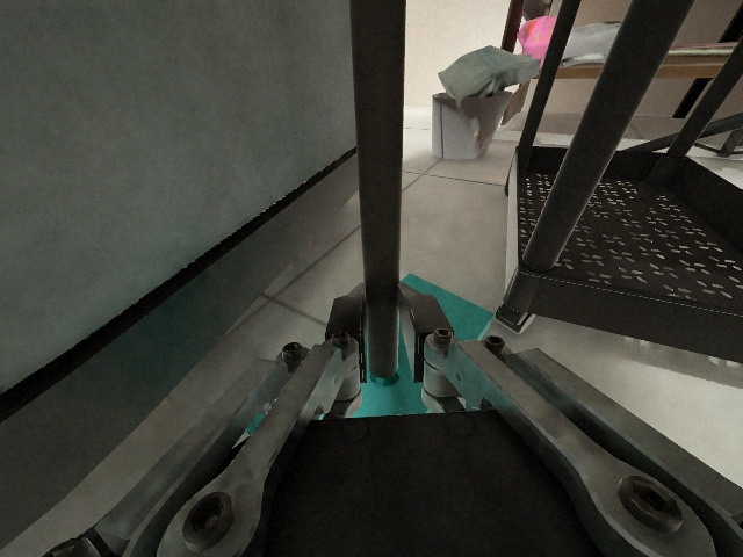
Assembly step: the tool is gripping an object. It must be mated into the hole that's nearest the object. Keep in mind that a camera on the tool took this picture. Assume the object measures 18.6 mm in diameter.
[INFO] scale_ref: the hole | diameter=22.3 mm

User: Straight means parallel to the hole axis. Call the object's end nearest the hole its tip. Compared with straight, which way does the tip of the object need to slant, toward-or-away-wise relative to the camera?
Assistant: Away from the camera
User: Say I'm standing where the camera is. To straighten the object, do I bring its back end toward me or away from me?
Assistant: Toward
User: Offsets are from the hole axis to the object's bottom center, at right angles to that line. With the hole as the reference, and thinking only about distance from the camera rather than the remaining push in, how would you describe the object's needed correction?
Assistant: Further from the camera
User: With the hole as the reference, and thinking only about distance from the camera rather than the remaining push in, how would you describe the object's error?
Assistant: Closer to the camera than the target
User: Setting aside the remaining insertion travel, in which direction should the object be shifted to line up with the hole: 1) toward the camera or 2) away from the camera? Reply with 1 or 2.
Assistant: 2
